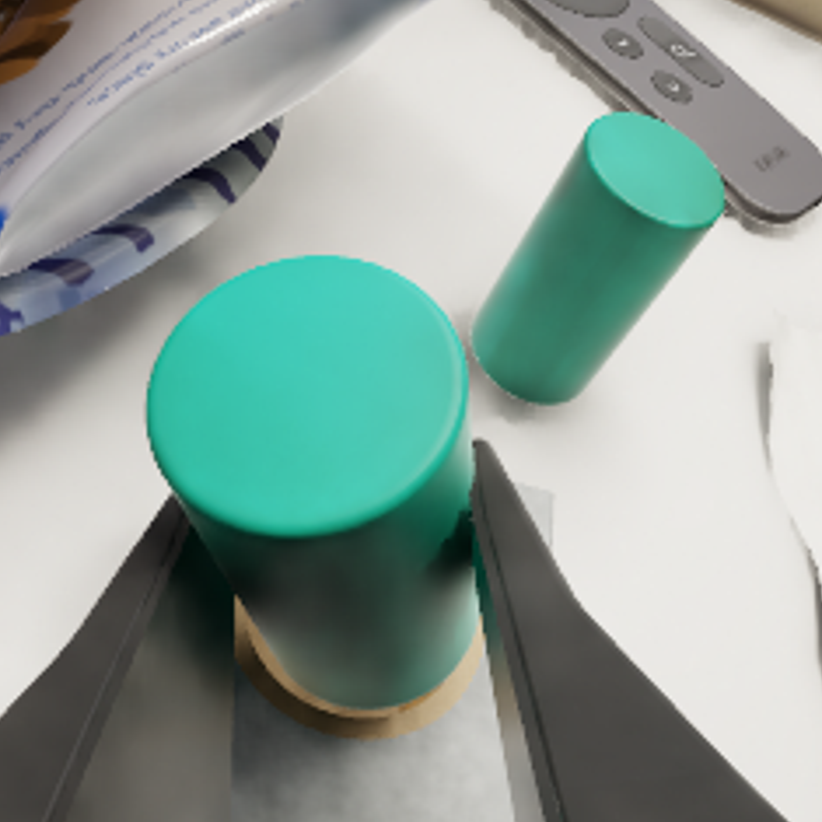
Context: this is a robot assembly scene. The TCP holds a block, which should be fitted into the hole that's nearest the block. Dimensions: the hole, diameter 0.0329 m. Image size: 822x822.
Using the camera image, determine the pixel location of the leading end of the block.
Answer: (371, 606)
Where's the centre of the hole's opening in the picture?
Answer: (357, 609)
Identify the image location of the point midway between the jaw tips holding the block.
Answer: (332, 472)
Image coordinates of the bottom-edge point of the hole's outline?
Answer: (354, 718)
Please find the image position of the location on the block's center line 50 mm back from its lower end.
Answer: (316, 434)
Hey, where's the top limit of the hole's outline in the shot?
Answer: (359, 508)
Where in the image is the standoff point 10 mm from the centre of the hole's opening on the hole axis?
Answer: (377, 580)
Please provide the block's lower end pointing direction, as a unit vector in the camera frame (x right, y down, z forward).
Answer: [0.08, 0.43, 0.90]
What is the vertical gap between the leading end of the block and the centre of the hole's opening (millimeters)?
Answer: 8 mm
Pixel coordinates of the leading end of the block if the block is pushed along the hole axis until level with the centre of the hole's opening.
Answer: (356, 627)
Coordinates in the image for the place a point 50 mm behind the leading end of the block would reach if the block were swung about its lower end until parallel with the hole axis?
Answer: (512, 411)
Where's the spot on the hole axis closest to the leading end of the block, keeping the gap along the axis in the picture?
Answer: (372, 587)
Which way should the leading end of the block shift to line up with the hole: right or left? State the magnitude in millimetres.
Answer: 0 mm
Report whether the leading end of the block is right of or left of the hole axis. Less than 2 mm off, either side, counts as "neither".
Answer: neither
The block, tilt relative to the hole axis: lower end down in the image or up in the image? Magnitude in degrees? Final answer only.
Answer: Up, 4.7°
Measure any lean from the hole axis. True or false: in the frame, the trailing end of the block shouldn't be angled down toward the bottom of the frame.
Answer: True
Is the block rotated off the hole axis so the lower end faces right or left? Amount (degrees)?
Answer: Right, 22.4°
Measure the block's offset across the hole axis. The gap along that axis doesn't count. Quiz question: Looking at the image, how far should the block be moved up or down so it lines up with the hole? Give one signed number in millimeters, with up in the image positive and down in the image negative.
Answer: +3 mm
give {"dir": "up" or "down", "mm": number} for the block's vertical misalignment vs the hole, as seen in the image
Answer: {"dir": "down", "mm": 3}
